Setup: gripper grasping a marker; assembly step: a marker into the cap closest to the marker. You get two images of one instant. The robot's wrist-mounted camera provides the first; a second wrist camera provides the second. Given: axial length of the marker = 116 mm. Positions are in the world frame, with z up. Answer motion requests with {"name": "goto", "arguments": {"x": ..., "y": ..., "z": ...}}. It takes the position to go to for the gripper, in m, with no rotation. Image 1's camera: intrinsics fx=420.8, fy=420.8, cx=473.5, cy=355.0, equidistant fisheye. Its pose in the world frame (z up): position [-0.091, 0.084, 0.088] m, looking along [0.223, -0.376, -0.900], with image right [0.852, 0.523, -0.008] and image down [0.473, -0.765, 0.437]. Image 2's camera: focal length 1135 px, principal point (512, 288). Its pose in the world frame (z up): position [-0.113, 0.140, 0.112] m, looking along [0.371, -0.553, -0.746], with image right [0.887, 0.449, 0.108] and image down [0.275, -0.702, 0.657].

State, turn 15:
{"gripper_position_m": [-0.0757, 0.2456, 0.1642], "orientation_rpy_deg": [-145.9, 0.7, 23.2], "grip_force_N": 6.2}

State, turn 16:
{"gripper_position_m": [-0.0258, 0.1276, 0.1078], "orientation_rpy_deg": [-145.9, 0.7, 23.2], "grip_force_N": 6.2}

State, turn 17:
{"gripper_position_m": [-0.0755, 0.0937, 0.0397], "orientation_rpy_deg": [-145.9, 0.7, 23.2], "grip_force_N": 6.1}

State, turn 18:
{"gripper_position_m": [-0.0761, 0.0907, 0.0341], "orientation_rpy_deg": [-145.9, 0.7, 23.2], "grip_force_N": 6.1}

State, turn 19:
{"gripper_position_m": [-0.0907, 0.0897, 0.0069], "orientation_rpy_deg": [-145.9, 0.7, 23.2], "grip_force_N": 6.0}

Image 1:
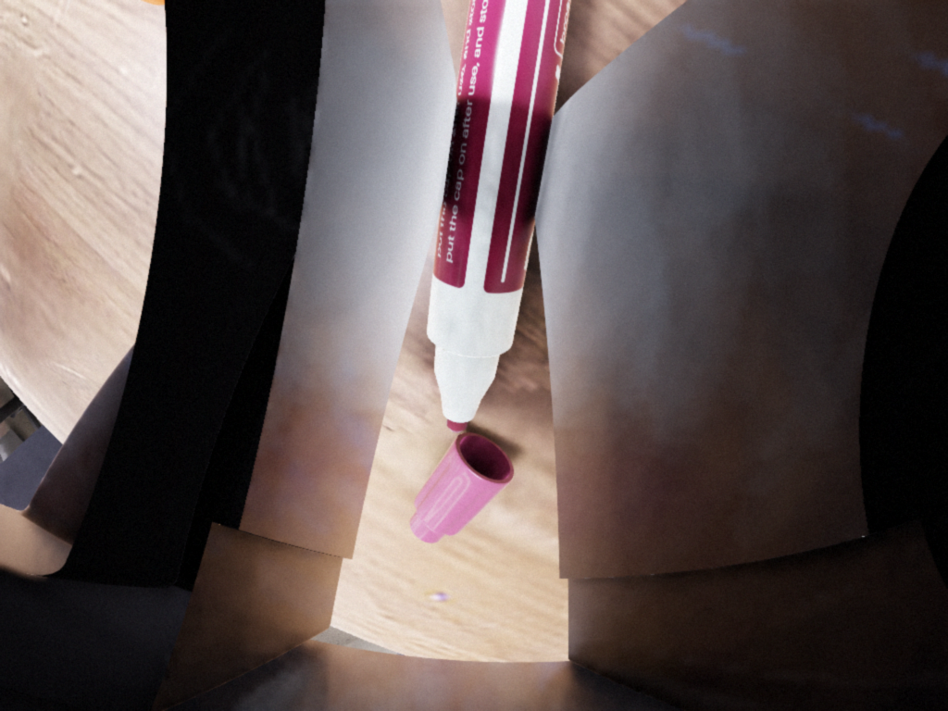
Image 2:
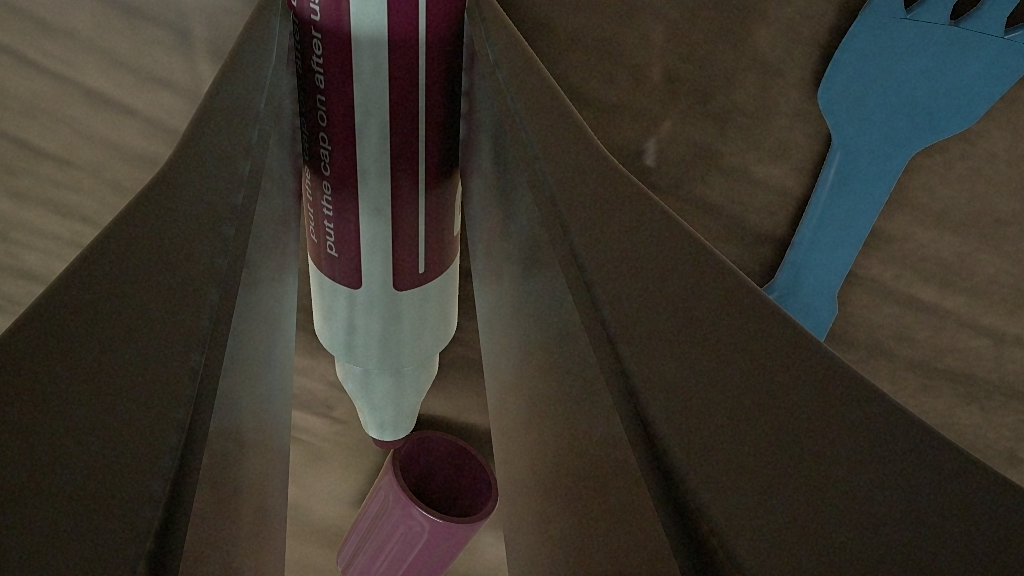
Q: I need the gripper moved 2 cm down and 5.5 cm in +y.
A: {"name": "goto", "arguments": {"x": -0.0907, "y": 0.1447, "z": -0.0131}}

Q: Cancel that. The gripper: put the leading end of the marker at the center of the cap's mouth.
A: {"name": "goto", "arguments": {"x": -0.0810, "y": 0.0870, "z": 0.0079}}
